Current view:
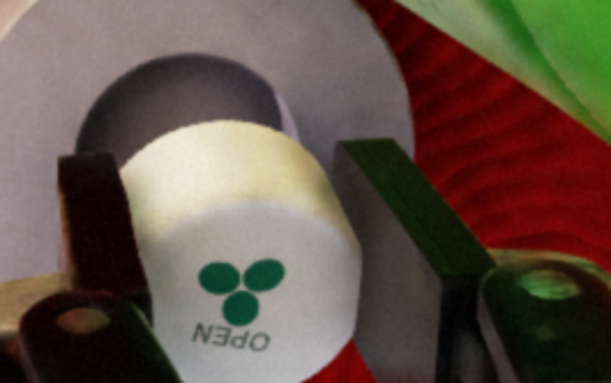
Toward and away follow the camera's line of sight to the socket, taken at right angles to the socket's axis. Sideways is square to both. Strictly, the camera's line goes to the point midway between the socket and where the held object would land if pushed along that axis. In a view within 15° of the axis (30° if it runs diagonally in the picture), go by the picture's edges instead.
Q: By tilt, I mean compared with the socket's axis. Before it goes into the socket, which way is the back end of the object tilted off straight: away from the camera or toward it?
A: The back end is tilted 10° away from the camera.
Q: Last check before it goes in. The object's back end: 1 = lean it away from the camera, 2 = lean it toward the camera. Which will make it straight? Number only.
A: 2
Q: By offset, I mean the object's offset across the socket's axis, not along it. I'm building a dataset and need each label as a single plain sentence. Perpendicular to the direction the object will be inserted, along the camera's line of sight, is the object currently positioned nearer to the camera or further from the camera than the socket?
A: It is positioned further from the camera.
